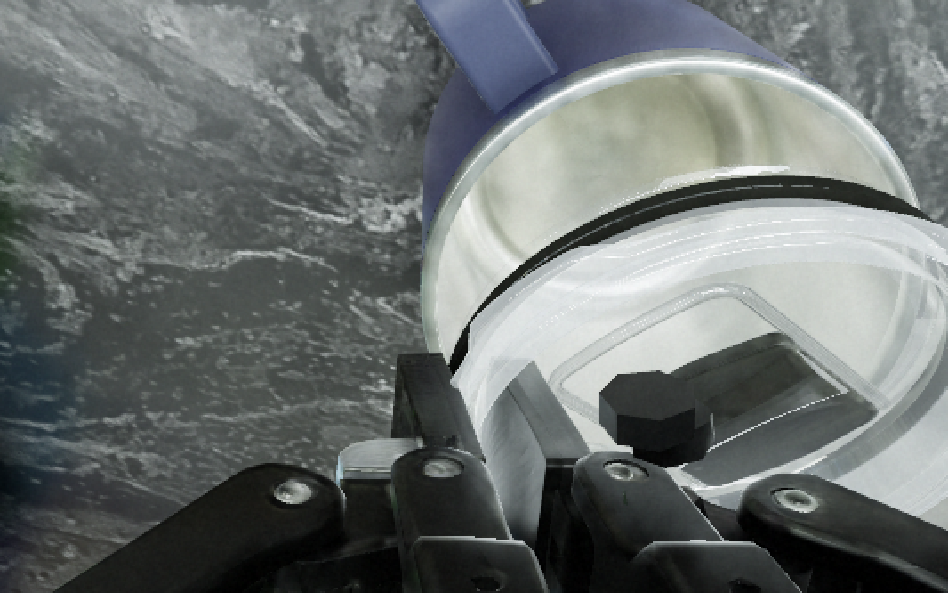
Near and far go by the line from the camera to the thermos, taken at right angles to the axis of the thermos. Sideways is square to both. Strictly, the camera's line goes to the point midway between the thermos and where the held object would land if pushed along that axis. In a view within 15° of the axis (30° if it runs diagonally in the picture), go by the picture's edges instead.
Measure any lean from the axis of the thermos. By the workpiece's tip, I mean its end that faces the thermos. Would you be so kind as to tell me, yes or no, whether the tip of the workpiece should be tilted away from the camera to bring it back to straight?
Yes
